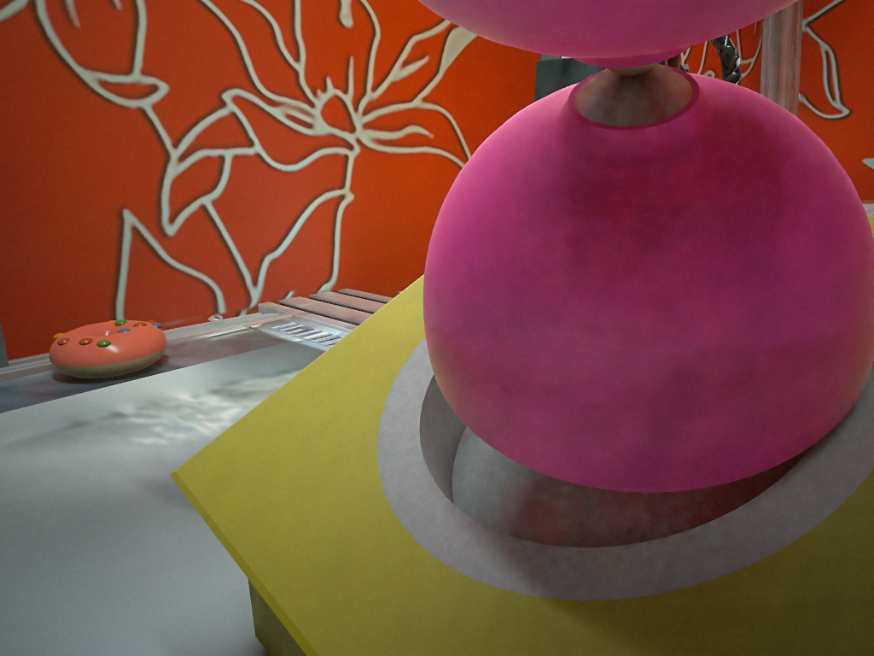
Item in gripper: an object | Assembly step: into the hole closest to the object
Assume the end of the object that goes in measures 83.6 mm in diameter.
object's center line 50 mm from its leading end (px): [631, 79]
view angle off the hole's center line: 49 degrees
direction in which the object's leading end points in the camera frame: [0.19, 0.70, 0.69]
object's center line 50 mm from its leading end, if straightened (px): [567, 78]

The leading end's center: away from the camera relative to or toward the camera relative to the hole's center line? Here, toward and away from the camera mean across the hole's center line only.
away

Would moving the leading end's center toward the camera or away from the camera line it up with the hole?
toward
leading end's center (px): [637, 312]
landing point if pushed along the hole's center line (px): [649, 354]
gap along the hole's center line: 11 mm

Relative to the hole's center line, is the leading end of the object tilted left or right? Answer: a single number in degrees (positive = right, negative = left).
-10

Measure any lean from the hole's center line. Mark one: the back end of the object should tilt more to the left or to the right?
left
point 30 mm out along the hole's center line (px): [572, 254]
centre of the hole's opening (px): [611, 371]

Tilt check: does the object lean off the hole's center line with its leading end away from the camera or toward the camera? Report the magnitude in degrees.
away, 8 degrees
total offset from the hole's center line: 9 mm
